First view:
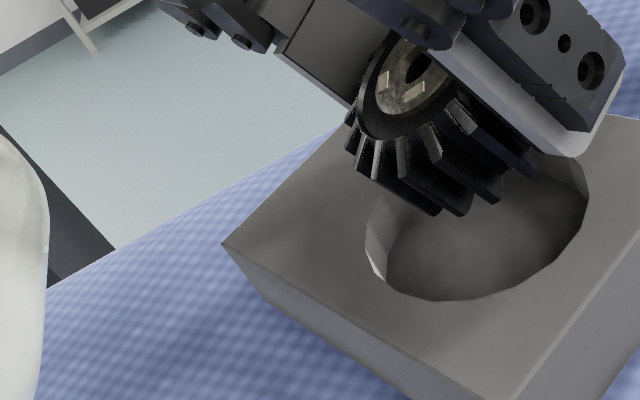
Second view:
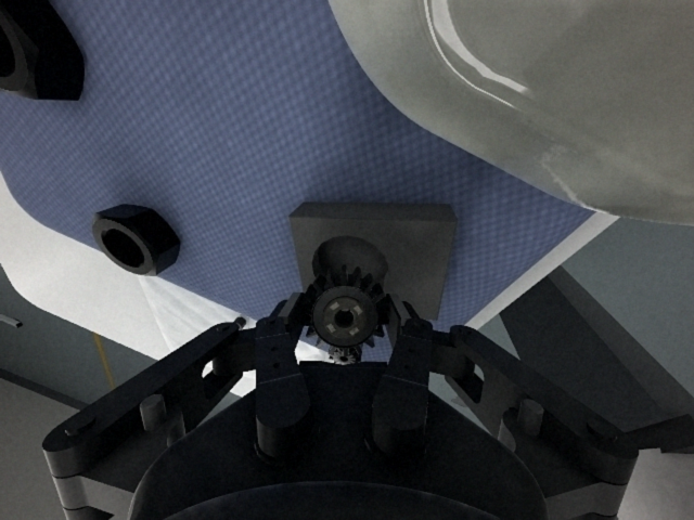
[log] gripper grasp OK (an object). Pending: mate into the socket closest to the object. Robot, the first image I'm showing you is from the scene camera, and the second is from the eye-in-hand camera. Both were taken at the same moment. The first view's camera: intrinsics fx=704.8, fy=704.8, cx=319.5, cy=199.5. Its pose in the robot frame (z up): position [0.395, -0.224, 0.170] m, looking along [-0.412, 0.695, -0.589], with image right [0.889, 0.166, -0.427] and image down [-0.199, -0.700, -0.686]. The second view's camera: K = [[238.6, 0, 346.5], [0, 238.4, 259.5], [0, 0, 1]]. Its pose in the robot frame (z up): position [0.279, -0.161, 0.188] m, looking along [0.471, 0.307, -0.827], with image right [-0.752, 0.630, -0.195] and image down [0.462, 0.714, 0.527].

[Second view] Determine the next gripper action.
Swing the object's rear end 5.0° left and 23.5° away from the camera, pivoting on its leading end. Move the object 3.8 mm left and 13.3 mm towards the camera. Then push it straight in.
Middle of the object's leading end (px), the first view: (483, 114)
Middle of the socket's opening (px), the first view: (469, 209)
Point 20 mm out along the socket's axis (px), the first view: (441, 147)
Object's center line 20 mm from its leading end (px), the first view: (423, 67)
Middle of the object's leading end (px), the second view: (345, 303)
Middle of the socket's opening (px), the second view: (349, 270)
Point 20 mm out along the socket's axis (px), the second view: (343, 289)
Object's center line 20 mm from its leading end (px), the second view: (344, 316)
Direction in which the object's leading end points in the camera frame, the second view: [0.00, -0.19, 0.98]
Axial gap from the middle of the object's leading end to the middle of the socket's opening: 17.7 mm
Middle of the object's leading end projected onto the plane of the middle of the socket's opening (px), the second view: (350, 286)
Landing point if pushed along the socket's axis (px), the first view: (504, 170)

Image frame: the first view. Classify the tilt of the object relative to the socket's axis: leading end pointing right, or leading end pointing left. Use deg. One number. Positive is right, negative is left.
+23.7

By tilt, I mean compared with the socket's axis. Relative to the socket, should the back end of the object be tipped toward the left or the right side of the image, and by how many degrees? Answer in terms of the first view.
Toward the right side, 23.7 degrees
